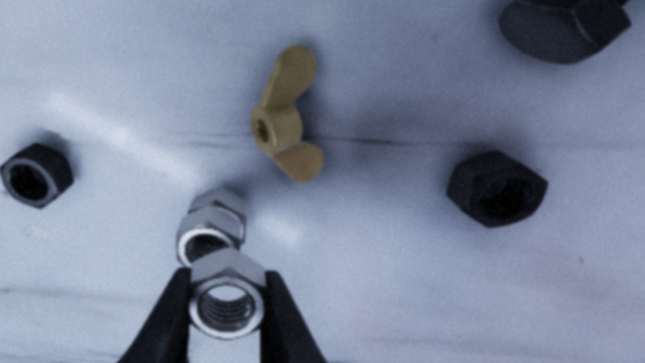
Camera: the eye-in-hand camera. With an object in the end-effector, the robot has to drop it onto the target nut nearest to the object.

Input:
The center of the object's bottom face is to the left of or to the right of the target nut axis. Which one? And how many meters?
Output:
Right, 0.0086 m
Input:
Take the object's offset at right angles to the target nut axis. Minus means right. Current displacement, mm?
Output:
-8.6 mm
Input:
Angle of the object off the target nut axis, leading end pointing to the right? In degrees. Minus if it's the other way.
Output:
-4
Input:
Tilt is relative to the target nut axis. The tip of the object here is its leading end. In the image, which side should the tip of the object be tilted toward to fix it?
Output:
Right
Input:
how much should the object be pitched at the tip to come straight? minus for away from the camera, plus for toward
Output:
+8°
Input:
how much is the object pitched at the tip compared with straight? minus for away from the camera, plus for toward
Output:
-8°
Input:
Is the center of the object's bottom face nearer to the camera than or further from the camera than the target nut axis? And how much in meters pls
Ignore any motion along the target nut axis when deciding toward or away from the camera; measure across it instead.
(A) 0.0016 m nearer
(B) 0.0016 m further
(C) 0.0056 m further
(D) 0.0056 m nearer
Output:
A
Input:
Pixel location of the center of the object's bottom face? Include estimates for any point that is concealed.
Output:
x=227, y=280
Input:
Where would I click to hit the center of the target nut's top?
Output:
x=206, y=252
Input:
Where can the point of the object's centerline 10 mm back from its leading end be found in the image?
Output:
x=226, y=303
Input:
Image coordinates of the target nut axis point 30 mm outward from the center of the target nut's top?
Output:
x=189, y=327
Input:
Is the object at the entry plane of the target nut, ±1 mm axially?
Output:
No
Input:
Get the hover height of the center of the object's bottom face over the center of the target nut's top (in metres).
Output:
0.0123 m
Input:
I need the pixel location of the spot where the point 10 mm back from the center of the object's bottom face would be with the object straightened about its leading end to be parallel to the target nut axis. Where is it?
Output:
x=223, y=306
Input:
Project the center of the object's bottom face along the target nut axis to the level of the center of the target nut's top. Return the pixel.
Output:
x=230, y=253
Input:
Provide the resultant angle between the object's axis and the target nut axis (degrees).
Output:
9 degrees
